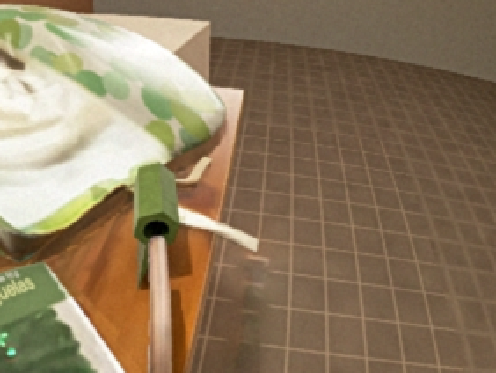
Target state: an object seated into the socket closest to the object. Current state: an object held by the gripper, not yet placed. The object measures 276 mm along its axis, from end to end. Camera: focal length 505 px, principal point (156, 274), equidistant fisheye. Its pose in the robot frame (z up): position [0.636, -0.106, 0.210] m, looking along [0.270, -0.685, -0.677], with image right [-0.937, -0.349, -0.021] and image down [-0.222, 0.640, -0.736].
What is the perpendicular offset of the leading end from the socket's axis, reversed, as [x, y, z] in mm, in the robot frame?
[0.1, 0.0, -2.9]

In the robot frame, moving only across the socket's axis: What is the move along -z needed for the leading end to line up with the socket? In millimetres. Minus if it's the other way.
3

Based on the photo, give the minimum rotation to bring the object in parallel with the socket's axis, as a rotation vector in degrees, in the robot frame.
[-6, -2, 1]

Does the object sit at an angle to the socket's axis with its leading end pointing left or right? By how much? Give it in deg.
0 degrees

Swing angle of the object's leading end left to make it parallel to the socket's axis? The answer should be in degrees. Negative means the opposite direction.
0

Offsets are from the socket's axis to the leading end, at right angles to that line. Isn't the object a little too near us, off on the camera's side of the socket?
Yes

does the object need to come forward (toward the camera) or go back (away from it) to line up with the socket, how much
back, 3 mm

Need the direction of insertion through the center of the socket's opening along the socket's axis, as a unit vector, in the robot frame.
[0.37, -0.93, 0.00]

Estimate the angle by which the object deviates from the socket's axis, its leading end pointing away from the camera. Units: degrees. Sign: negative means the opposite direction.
6
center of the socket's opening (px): (156, 230)
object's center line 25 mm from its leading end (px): (158, 271)
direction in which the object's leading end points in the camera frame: [-0.02, -0.59, 0.81]
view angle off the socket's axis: 38 degrees
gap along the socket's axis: 14 mm
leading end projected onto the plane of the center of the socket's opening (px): (156, 226)
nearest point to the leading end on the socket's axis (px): (157, 247)
